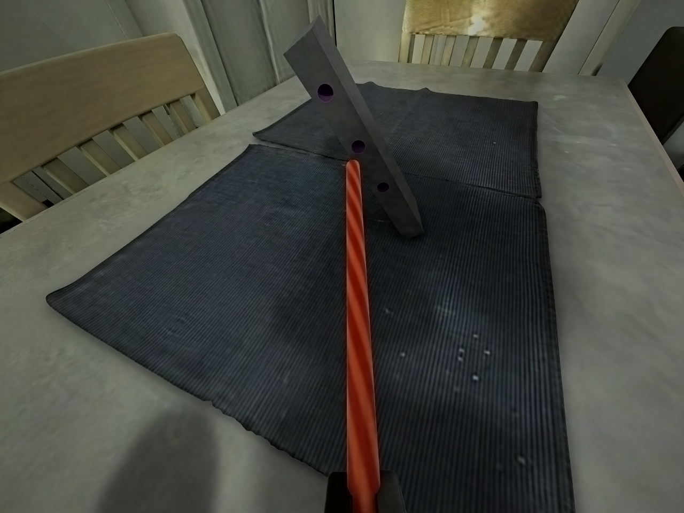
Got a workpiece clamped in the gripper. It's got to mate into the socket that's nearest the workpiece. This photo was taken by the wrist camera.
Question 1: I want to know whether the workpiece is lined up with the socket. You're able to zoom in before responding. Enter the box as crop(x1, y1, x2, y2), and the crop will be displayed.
crop(290, 90, 400, 200)
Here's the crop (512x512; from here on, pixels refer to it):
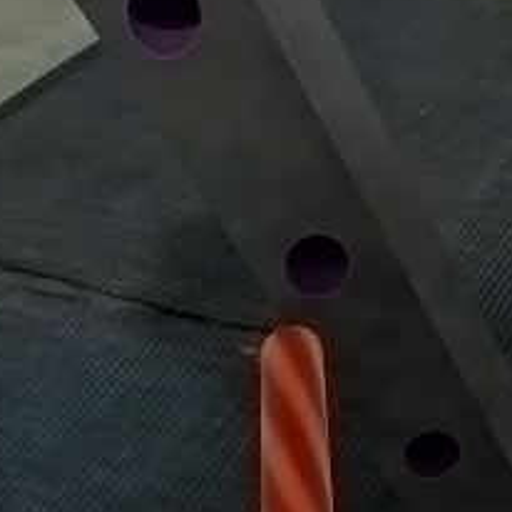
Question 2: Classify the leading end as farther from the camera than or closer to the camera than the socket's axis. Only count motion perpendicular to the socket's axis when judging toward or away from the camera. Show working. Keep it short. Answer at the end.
Leading end at [291, 352], socket at [316, 265]
Gap along the axis ≈ 39.0 mm
Pushed straight in, it lands at [292, 224]
Its miss has a component of 41.9 px closer to the camera
Scale that way ≈ 5.98 px/mm
Offset = 41.9 / 5.98 = 7.0 mm
So: closer
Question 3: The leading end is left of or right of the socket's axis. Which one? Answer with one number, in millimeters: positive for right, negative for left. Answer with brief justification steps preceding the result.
Leading end at [291, 352], socket at [316, 265]
Gap along the axis ≈ 39.0 mm
Pushed straight in, it lands at [292, 224]
Its miss has a component of 24.1 px left
Scale that way ≈ 6.07 px/mm
Offset = 24.1 / 6.07 = 4.0 mm
So: -4.0
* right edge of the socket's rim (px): [348, 264]
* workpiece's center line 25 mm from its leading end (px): [295, 456]
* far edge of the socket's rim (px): [317, 295]
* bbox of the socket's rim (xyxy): [285, 234, 348, 295]
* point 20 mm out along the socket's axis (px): [318, 328]
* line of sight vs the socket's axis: 27°
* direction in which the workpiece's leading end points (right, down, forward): [0.01, -0.76, 0.64]
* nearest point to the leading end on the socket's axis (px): [319, 395]
